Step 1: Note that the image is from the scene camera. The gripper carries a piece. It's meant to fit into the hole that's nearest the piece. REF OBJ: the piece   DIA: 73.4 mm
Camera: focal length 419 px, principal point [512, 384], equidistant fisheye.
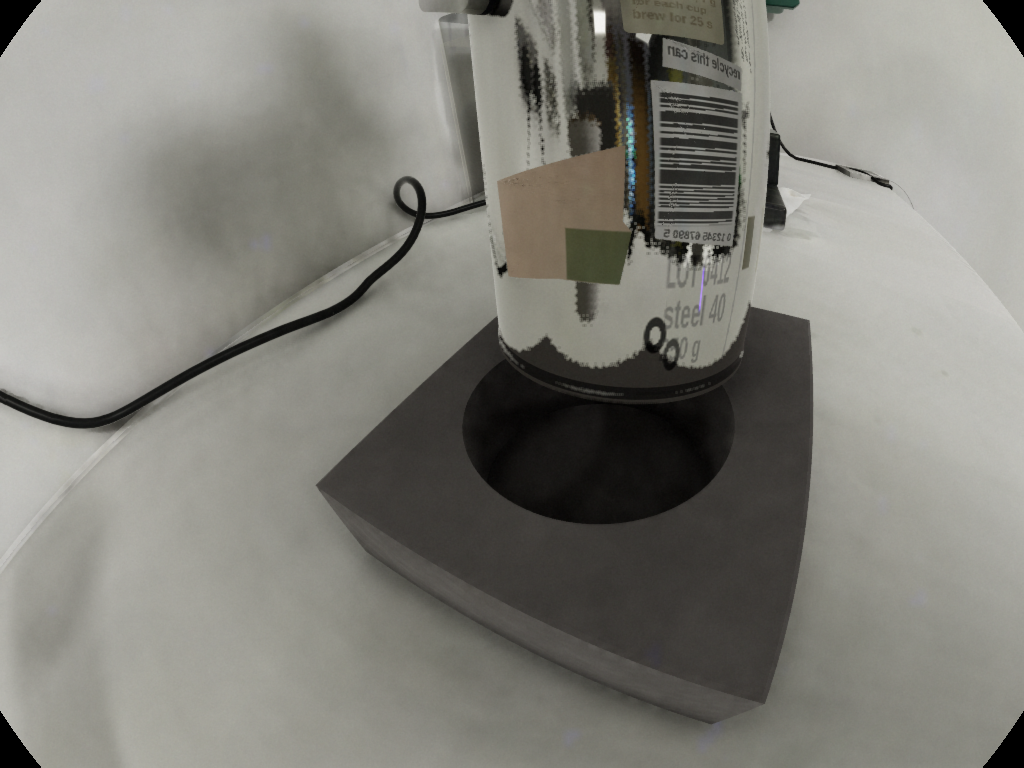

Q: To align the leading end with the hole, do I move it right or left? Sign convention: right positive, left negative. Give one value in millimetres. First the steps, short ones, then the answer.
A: Leading end at [621, 330], hole at [598, 405]
Gap along the axis ≈ 8.9 mm
Pushed straight in, it lands at [621, 354]
Its miss has a component of 22.7 px right
Scale that way ≈ 3.42 px/mm
Offset = 22.7 / 3.42 = 6.6 mm
Answer: -6.6
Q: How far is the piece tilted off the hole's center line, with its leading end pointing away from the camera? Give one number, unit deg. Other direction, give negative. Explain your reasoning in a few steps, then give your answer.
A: If it were straight, the piece would be seen about 58° from end-on
It's seen about 63° from end-on
Its upper end leans 63 - 58 = 5° farther from the camera, so its leading end points closer to the camera
Answer: -5
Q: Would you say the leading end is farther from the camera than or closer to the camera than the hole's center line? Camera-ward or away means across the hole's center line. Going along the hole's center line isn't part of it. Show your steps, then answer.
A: Leading end at [621, 330], hole at [598, 405]
Gap along the axis ≈ 8.9 mm
Pushed straight in, it lands at [621, 354]
Its miss has a component of 50.6 px farther from the camera
Scale that way ≈ 2.15 px/mm
Offset = 50.6 / 2.15 = 23.5 mm
Answer: Farther
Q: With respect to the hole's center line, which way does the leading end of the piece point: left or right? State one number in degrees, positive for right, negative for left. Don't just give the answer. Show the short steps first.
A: Leading end at [621, 330]
50 mm back along its center line: [624, 158]
If it were straight, that would be at [616, 160]
The difference has a component of 9.4 px right
At about 3.94 px/mm, that's 9.4 / 3.94 = 2.4 mm
Its upper end leans asin(2.4 / 50) = 3° that way, so its leading end points left
Answer: -3
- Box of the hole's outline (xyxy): [462, 331, 733, 523]
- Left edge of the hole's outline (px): [467, 403]
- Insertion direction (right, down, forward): [0.14, 0.77, 0.62]
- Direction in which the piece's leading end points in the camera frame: [0.08, 0.83, 0.56]
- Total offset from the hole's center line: 24.4 mm
